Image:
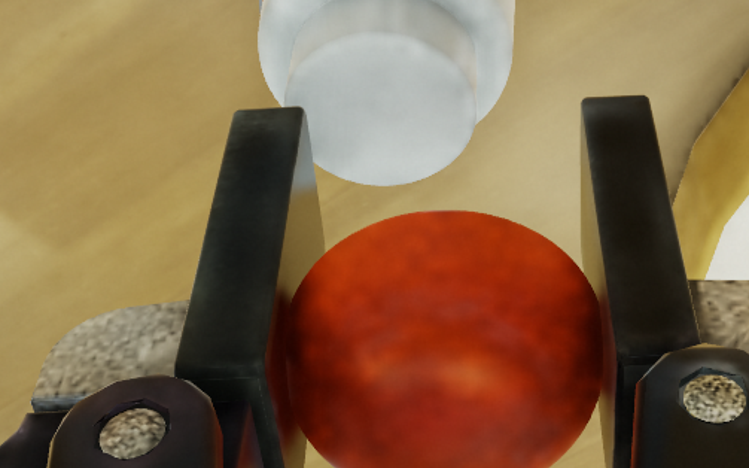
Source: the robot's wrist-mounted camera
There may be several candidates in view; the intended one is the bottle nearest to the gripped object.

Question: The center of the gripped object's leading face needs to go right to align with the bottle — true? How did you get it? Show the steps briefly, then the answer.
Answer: Leading end at [446, 335], bottle at [380, 115]
Gap along the axis ≈ 33.2 mm
Pushed straight on, it lands at [450, 120]
Its miss has a component of 70.2 px right
Scale that way ≈ 8.79 px/mm
Offset = 70.2 / 8.79 = 8.0 mm
So: No
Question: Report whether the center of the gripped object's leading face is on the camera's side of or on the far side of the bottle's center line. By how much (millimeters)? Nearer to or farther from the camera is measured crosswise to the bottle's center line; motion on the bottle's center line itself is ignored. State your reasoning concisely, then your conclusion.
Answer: Leading end at [446, 335], bottle at [380, 115]
Gap along the axis ≈ 33.2 mm
Pushed straight on, it lands at [450, 120]
Its miss has a component of 0.9 px away from the camera
Scale that way ≈ 6.93 px/mm
Offset = 0.9 / 6.93 = 0.1 mm
So: Far side, 0.1 mm
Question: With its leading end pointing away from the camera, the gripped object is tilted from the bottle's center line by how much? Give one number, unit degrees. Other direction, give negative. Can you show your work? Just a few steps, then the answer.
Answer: If it were straight, the gripped object would be seen about 47° from end-on
It's seen about 41° from end-on
Its rear end leans 47 - 41 = 6° towards the camera, so its leading end points away from the camera
So: 6
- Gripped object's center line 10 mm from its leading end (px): [444, 410]
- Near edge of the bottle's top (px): [383, 34]
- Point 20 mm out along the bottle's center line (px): [369, 235]
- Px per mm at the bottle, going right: 8.8
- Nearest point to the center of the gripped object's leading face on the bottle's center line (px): [360, 331]
